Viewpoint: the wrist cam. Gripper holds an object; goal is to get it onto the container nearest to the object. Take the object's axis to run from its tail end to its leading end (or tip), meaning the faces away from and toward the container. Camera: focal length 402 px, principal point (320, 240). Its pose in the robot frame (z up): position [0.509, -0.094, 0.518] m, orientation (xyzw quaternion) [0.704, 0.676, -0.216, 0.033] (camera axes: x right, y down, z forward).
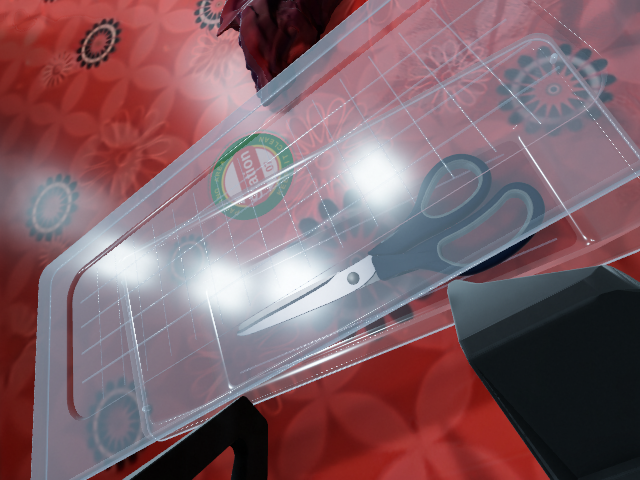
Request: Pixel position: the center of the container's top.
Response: (333, 245)
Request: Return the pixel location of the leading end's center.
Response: (264, 220)
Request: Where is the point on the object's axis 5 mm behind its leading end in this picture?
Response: (256, 215)
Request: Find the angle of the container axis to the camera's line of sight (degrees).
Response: 23
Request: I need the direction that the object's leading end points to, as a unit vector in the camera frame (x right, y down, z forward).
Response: [0.50, 0.32, 0.81]
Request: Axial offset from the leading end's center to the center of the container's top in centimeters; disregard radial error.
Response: 5.47 cm
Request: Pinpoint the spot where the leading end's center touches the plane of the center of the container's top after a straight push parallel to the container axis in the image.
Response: (313, 250)
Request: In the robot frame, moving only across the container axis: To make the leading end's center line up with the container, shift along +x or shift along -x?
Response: -x
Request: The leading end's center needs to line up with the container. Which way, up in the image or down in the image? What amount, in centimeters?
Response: 0.16 cm up
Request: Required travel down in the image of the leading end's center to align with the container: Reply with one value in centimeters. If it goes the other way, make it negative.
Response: -0.16
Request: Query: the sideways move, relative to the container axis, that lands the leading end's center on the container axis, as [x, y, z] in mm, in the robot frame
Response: [-1.6, 11.6, 0.0]
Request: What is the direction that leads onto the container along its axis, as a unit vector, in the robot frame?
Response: [0.00, 0.00, -1.00]
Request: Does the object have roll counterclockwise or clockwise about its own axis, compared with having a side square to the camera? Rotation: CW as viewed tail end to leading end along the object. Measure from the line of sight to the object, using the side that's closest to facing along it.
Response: clockwise
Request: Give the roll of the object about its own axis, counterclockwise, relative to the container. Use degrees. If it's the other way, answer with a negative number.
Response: 4
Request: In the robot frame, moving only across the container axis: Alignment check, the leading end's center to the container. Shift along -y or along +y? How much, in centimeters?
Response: 1.16 cm +y
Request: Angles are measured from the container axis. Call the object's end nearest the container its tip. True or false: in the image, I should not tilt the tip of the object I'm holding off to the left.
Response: False
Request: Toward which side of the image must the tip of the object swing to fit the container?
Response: Left
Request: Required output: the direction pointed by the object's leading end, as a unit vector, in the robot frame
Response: [0.10, 0.17, -0.98]
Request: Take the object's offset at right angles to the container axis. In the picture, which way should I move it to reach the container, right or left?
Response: right
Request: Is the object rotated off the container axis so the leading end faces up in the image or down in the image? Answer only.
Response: down
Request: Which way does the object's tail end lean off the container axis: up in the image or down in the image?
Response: up
